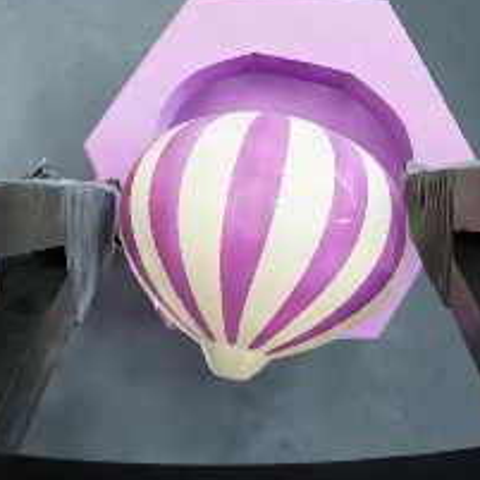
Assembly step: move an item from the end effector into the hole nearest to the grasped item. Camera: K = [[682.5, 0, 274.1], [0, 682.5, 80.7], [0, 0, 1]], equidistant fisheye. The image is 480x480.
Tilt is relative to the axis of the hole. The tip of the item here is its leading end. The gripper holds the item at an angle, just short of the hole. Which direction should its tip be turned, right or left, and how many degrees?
Left, 1.9 degrees

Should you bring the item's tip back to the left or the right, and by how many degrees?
The left, 1.9°

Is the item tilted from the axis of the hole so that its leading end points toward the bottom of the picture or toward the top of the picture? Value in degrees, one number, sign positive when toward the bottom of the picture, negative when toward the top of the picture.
17.0

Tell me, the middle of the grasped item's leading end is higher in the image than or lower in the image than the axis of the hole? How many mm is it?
19.2 mm lower

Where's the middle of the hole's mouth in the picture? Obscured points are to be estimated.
[283, 158]

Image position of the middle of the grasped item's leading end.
[261, 239]

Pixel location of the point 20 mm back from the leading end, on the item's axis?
[259, 203]

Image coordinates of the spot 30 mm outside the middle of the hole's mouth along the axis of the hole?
[290, 137]

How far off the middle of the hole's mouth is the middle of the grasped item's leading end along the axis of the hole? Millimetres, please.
Hard to tell from nearly end-on: about 13 to 30 mm. A side view would help.

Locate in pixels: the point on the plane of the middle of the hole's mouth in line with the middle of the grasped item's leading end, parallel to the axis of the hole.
[260, 240]

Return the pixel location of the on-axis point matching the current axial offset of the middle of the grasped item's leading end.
[288, 143]

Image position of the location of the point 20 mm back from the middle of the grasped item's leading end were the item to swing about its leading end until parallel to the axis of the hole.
[263, 237]
